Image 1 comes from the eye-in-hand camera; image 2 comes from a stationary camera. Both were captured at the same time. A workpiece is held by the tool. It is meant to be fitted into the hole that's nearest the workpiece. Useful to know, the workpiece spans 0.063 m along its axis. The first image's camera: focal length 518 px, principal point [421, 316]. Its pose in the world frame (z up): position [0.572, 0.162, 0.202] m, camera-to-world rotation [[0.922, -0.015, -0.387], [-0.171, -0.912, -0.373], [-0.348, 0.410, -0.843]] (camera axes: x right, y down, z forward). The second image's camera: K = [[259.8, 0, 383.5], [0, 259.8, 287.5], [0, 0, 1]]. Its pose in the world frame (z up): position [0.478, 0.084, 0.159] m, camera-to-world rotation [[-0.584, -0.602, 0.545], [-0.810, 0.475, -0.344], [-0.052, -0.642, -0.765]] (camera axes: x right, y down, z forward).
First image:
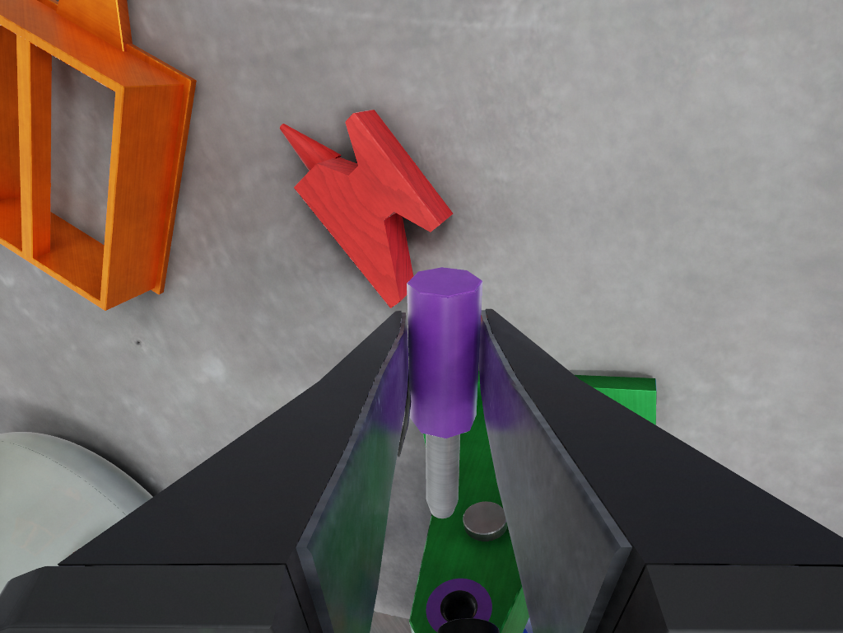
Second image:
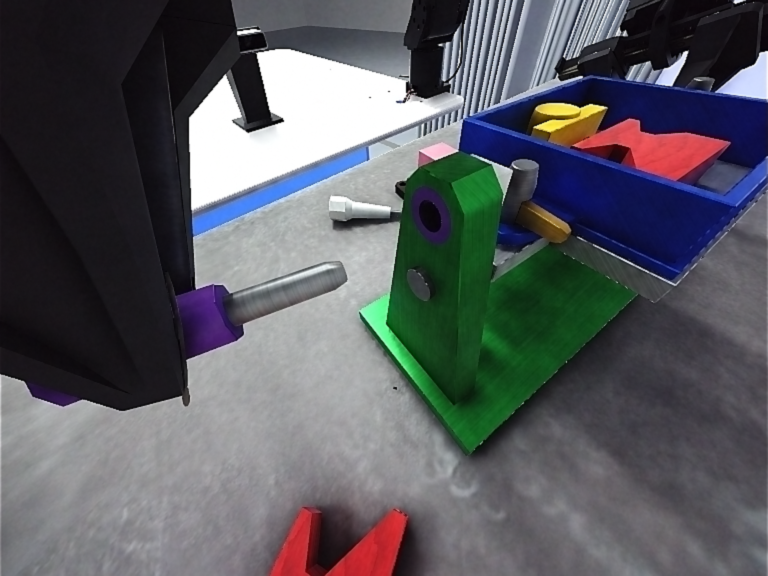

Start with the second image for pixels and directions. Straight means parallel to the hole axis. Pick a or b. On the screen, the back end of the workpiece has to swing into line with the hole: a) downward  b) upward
a
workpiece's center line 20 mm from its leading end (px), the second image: [268, 297]
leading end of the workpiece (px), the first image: [442, 510]
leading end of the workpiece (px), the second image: [344, 271]

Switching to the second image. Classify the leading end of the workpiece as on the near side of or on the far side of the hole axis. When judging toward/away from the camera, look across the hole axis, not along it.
far side

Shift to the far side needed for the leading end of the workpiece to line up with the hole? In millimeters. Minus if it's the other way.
-1.4

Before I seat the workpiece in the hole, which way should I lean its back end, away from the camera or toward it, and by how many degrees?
Toward the camera, by 6 degrees.
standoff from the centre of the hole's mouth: 31.1 mm
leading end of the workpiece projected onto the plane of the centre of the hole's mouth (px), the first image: [459, 598]
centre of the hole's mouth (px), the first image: [458, 607]

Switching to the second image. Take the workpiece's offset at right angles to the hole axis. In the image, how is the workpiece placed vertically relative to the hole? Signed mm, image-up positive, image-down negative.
-2.3 mm

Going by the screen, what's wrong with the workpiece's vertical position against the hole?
It's low
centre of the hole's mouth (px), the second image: [430, 216]
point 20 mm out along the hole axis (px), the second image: [375, 244]
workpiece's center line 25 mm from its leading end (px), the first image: [443, 431]
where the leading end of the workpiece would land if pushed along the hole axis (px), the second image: [430, 224]

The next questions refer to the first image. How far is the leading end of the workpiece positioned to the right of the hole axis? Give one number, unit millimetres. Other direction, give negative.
0.6

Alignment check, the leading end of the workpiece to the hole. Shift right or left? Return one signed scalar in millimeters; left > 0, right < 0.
0.6
